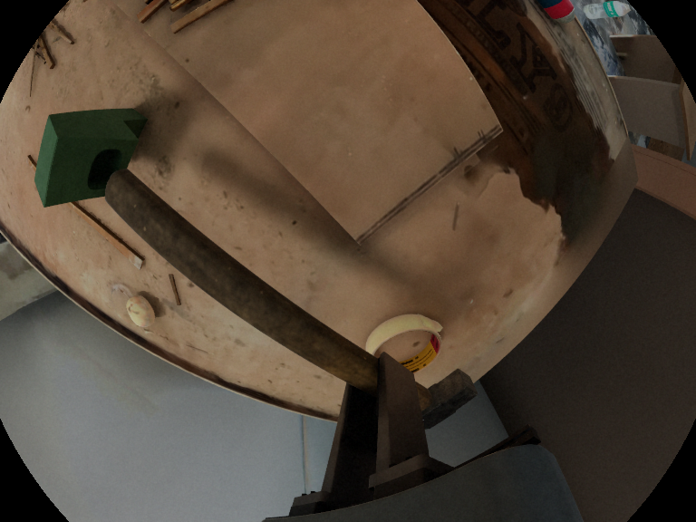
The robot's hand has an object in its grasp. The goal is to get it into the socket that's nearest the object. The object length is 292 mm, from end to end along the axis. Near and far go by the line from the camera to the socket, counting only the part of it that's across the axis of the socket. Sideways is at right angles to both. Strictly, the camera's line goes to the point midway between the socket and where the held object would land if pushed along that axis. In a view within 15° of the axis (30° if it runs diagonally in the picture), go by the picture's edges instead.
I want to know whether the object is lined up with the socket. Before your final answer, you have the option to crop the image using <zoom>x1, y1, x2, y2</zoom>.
<zoom>20, 110, 240, 330</zoom>
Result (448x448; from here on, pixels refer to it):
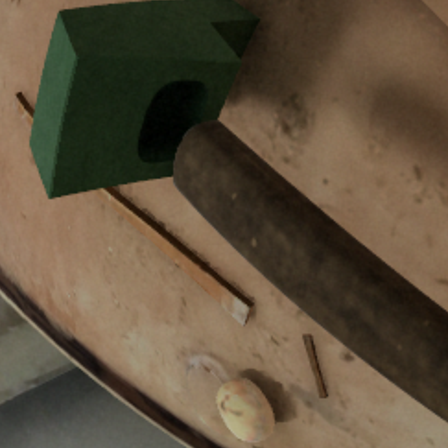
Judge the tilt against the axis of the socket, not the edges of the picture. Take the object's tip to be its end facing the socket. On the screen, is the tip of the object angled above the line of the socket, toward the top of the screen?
No
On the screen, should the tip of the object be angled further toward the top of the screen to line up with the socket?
Yes
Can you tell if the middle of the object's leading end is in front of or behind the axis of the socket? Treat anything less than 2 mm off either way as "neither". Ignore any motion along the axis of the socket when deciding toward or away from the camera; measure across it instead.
behind
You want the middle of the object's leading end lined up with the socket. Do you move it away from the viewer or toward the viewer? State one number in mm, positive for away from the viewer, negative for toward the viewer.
-4
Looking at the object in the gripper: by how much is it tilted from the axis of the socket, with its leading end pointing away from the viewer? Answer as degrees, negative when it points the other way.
-7.2
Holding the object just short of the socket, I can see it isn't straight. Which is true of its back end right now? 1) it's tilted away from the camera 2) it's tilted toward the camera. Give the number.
1
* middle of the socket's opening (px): (172, 122)
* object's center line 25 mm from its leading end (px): (237, 193)
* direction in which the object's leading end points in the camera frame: [-0.76, -0.60, -0.26]
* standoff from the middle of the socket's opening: 12 mm
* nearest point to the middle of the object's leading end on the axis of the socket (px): (186, 143)
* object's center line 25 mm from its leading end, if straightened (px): (226, 197)
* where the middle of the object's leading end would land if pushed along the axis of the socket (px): (177, 127)
